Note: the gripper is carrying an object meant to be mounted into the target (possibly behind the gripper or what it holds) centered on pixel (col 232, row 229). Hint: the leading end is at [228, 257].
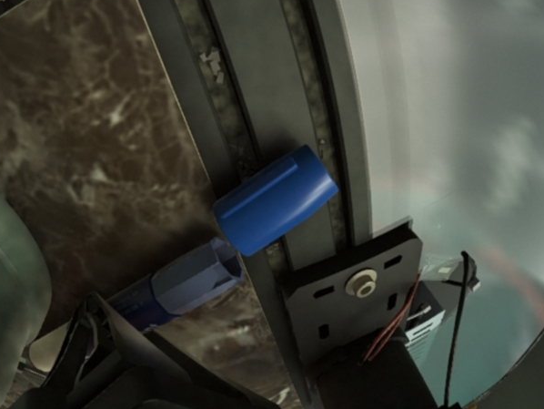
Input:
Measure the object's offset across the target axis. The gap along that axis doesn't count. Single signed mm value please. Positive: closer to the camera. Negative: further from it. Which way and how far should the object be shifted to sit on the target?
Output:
2

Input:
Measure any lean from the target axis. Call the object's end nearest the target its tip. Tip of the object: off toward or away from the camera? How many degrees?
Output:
Toward, 1.7°

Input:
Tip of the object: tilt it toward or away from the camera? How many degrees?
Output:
Away, 1.7°
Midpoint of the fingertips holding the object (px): [110, 316]
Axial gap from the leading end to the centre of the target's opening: 7 mm
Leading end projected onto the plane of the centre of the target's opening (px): [245, 246]
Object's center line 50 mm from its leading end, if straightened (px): [126, 315]
